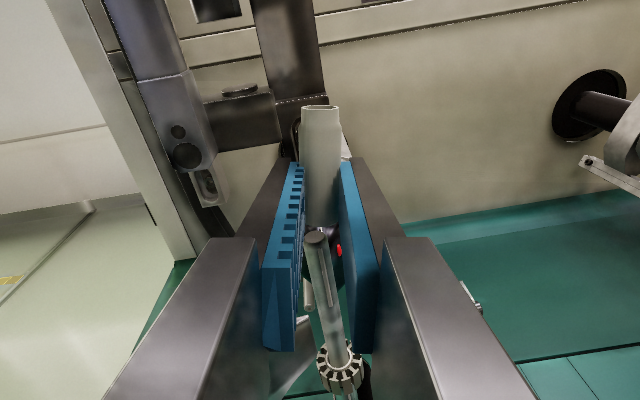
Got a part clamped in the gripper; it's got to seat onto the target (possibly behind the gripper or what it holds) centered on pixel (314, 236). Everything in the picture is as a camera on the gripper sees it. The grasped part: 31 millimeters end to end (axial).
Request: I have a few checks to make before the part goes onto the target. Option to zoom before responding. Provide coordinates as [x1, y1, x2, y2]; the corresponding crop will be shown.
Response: [240, 80, 440, 280]
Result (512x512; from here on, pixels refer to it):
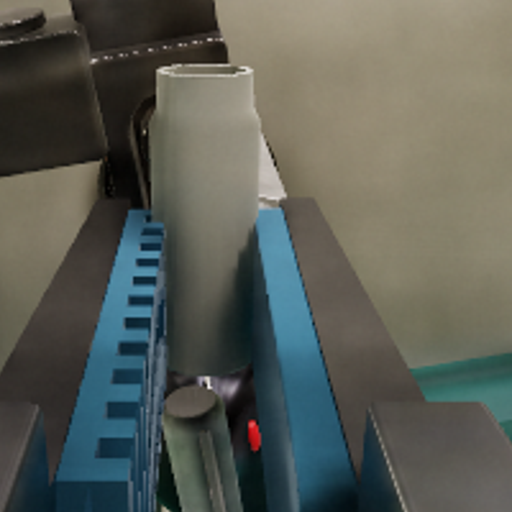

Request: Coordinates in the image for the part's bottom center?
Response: (205, 355)

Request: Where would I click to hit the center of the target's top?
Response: (190, 400)

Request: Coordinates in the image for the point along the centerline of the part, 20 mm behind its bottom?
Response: (205, 177)

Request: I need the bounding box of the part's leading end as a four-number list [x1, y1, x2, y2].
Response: [155, 334, 254, 378]

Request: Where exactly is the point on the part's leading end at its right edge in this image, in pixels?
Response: (254, 353)

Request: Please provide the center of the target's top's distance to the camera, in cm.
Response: 9.4 cm

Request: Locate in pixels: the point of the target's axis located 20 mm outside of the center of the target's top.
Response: (158, 243)

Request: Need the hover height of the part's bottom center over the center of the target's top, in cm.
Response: 0.6

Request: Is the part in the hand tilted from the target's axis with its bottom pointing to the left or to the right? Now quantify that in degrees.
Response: 9° left

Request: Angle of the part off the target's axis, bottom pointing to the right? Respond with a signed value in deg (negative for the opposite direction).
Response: -9

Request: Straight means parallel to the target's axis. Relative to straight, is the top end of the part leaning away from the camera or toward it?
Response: It leans 7 degrees away from the camera.
